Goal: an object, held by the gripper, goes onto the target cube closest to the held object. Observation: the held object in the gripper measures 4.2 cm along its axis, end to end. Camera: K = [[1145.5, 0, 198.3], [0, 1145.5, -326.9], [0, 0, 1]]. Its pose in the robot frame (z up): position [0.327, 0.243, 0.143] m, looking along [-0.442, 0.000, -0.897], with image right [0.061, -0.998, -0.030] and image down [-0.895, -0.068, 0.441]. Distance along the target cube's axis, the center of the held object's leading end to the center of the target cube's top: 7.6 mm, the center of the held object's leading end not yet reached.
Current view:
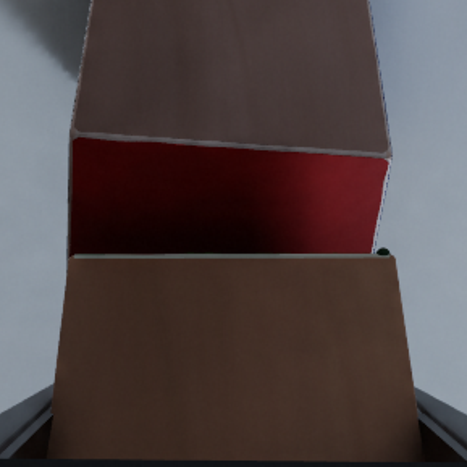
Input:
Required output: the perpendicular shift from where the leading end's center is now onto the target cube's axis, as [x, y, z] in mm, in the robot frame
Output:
[5.7, 2.2, 0.0]
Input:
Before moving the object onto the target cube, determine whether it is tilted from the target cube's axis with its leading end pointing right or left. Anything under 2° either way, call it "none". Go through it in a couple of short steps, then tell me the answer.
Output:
Leading end at x=232, y=339
10 mm back along its center line: x=233, y=423
If it were straight, that would be at x=232, y=420
The difference has a component of 1.5 px right
At about 8.39 px/mm, that's 1.5 / 8.39 = 0.2 mm
Its back end leans asin(0.2 / 10) = 1° that way, so its leading end points left
Answer: none
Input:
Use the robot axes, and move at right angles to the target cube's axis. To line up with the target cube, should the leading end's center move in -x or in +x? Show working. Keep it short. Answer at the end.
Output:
Move right ≈ -1.8 mm, along [0.07, -1.00, 0.00]
Move away from the camera ≈ -5.8 mm, along [-1.00, -0.07, 0.00]
x: -1.8 × 0.07 + -5.8 × -1.0 = 5.7 mm
Answer: +x
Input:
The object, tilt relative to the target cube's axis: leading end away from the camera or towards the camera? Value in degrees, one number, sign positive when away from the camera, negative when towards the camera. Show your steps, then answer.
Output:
If it were straight, the object would be seen about 56° from end-on
It's seen about 60° from end-on
Its back end leans 60 - 56 = 4° away from the camera, so its leading end points towards the camera
Answer: -4
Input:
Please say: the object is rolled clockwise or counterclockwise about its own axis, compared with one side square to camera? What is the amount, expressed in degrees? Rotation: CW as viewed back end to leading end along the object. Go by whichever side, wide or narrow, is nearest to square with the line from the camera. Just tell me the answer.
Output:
0°
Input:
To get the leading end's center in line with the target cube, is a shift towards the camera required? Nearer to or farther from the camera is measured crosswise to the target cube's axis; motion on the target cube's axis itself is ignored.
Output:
yes
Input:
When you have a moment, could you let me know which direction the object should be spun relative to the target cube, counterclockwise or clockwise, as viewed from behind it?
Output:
Clockwise
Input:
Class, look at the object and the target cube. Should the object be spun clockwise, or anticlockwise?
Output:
clockwise
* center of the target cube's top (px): x=219, y=254
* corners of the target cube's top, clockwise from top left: x=66, y=132, x=395, y=155, x=355, y=362, x=63, y=342
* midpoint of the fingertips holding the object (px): x=224, y=415
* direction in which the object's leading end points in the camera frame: [0.01, -0.50, 0.87]
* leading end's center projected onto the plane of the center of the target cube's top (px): x=233, y=284
